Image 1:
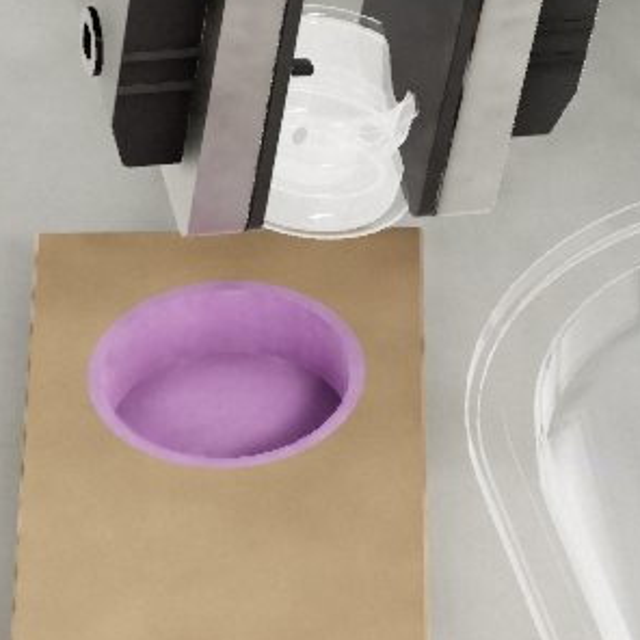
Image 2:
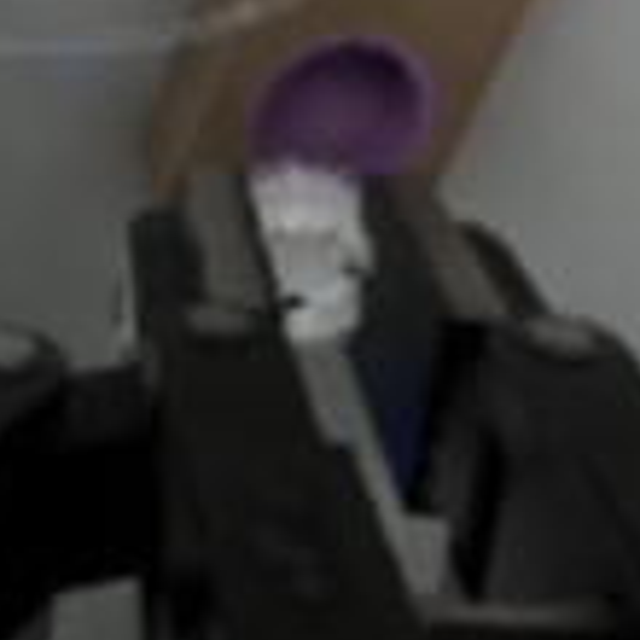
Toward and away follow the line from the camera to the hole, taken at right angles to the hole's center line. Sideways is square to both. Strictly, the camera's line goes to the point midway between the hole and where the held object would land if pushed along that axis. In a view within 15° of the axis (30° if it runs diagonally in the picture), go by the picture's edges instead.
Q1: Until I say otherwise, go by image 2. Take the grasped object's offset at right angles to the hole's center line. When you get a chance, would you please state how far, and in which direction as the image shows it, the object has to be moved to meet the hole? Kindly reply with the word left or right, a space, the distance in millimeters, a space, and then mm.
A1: right 10 mm
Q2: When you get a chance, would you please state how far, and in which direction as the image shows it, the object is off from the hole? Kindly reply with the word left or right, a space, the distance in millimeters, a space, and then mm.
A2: left 10 mm
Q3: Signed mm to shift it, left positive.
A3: -10 mm
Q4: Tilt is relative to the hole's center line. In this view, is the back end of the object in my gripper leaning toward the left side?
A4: Yes
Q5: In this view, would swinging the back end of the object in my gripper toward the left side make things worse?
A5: Yes
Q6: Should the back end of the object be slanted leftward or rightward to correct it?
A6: It should be slanted rightward.
